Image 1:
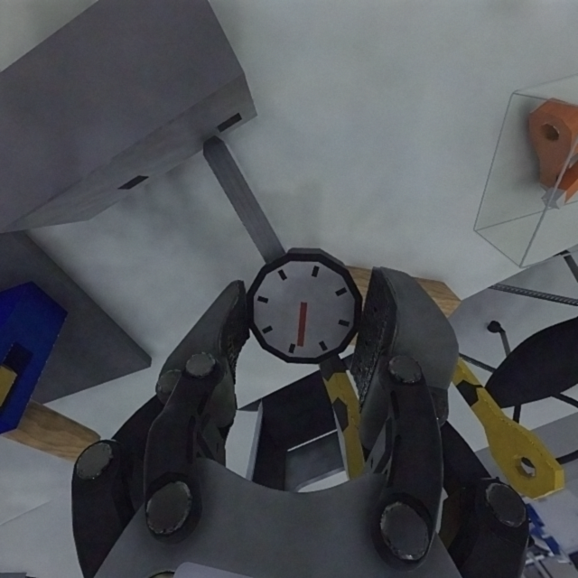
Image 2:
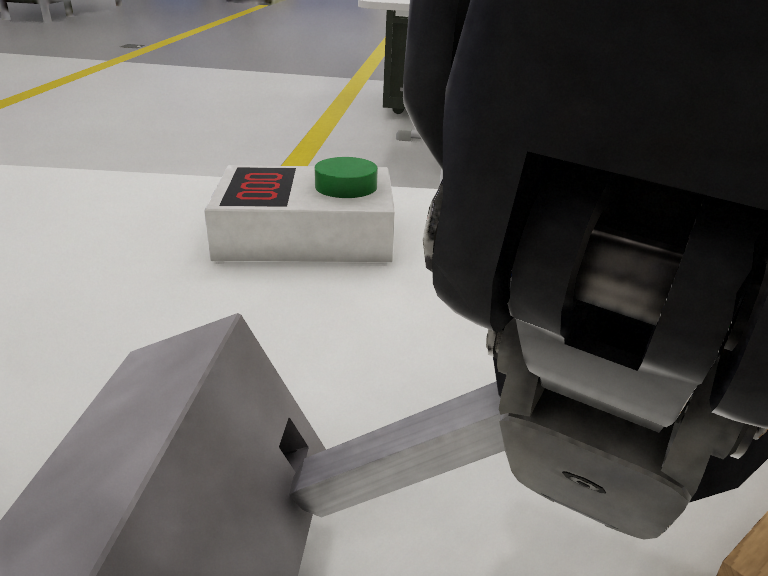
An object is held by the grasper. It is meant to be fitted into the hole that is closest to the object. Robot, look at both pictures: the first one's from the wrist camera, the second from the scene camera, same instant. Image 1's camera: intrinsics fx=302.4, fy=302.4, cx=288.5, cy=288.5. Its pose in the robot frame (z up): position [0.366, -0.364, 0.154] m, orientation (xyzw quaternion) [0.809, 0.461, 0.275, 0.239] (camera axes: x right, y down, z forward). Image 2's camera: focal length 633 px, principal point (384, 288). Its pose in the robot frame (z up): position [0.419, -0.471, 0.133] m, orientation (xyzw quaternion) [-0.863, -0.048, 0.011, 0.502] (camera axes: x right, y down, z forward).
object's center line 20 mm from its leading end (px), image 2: (379, 462)
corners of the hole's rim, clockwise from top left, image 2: (289, 416), (308, 447), (300, 478), (278, 447)
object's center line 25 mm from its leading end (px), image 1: (245, 200)
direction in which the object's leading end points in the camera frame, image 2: [-0.86, 0.41, 0.31]
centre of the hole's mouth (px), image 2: (294, 447)
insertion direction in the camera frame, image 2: [-0.91, 0.32, 0.28]
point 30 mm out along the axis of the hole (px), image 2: (421, 411)
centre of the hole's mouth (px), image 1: (228, 123)
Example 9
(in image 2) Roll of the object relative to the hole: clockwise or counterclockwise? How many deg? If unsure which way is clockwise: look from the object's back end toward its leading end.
3 deg counterclockwise
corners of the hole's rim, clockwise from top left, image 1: (214, 127), (238, 112), (242, 119), (220, 132)
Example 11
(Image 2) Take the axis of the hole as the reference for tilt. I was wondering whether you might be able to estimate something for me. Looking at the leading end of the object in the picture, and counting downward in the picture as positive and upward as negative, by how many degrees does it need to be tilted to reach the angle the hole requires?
-6°
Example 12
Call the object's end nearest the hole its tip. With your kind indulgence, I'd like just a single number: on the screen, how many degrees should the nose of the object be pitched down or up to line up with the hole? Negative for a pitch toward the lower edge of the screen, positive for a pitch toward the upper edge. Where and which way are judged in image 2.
+6°
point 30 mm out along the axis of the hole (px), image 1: (270, 200)
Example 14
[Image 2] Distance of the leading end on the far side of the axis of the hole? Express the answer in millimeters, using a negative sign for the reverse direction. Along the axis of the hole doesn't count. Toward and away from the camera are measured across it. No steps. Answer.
-4.0
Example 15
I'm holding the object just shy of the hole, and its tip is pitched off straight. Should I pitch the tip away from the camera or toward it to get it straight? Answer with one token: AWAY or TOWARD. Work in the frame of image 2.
TOWARD
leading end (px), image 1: (210, 140)
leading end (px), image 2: (297, 493)
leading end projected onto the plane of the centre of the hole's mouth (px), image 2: (295, 494)
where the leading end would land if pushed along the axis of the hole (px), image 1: (210, 139)
